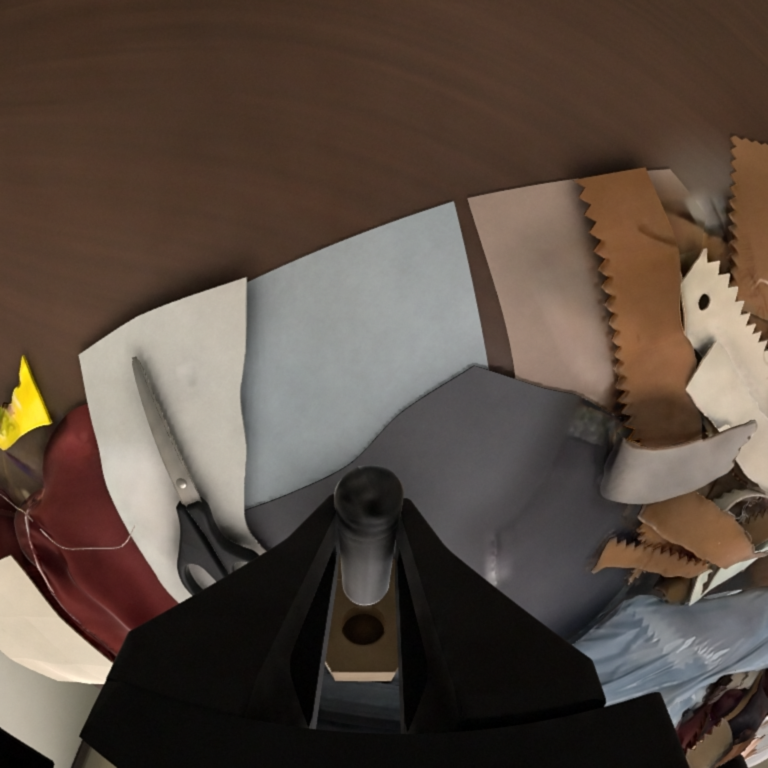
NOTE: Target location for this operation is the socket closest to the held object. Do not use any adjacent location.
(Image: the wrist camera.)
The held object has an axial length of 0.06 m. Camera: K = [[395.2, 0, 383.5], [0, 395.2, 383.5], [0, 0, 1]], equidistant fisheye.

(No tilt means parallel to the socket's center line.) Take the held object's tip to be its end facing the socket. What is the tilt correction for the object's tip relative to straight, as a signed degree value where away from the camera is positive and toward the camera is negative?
+4°
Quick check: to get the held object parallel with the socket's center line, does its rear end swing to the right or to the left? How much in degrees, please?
1° right
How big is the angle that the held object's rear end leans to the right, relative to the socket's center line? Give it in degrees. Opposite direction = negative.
-1
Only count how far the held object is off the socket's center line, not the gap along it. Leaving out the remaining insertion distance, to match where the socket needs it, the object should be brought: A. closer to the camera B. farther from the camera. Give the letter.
A
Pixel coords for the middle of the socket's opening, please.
(363, 624)
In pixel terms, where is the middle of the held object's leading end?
(365, 589)
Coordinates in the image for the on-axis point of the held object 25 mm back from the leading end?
(365, 556)
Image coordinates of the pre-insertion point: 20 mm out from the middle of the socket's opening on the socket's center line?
(364, 610)
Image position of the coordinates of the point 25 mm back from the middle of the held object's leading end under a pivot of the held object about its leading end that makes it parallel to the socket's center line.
(366, 560)
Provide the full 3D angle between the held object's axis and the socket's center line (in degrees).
4
